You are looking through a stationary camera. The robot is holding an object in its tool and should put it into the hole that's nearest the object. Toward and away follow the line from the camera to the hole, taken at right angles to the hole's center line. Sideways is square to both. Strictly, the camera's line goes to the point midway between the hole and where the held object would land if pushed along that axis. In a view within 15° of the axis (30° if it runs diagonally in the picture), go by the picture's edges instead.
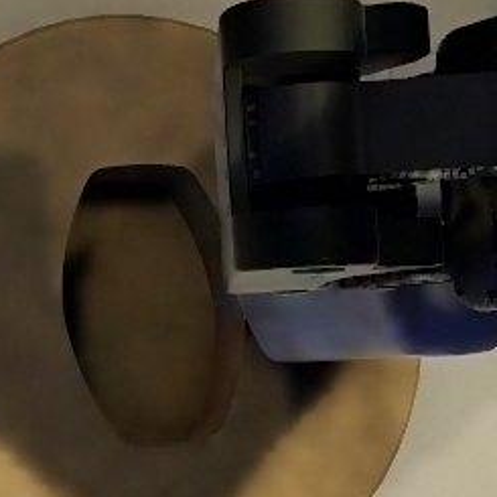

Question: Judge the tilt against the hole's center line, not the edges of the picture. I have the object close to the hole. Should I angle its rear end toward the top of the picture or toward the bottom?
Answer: Top
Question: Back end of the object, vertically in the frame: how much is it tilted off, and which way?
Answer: 7°, down
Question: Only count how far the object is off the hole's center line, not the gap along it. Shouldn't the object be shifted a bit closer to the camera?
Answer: Yes
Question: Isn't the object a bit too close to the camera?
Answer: No
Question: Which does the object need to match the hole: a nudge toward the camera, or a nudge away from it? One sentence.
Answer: It needs a nudge toward the camera.
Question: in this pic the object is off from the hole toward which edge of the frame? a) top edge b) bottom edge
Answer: a
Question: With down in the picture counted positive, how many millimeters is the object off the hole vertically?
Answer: -1 mm
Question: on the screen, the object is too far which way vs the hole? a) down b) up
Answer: b
